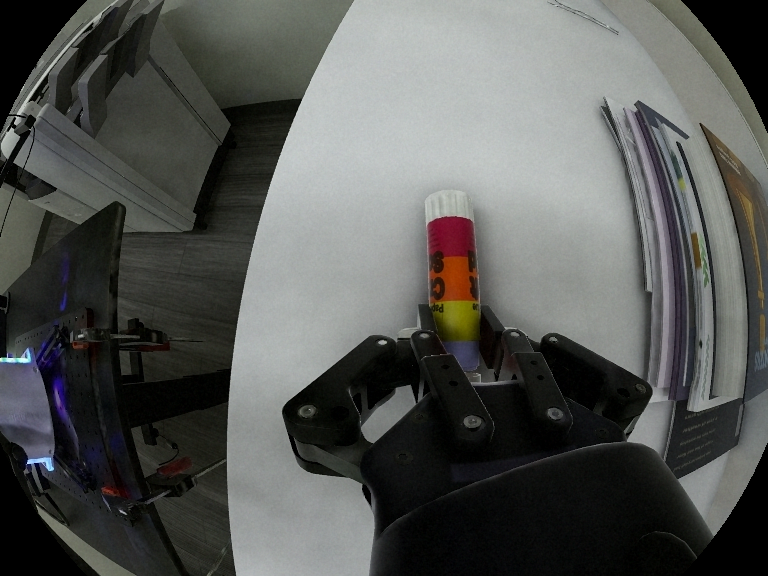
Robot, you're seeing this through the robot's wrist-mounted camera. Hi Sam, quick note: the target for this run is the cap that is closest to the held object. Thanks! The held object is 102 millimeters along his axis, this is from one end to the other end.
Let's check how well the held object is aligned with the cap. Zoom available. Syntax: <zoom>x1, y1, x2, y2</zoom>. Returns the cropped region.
<zoom>350, 190, 590, 430</zoom>
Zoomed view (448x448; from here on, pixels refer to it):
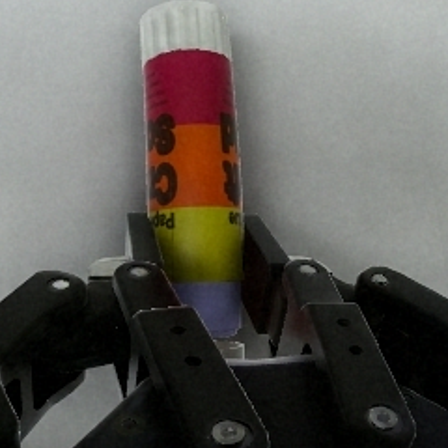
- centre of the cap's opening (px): [196, 345]
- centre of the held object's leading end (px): [196, 335]
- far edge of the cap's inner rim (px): [196, 340]
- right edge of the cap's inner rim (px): [241, 344]
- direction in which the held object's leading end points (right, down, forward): [-0.01, 0.98, -0.19]
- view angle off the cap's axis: 84°
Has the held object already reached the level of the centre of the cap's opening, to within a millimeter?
no
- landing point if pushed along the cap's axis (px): [196, 346]
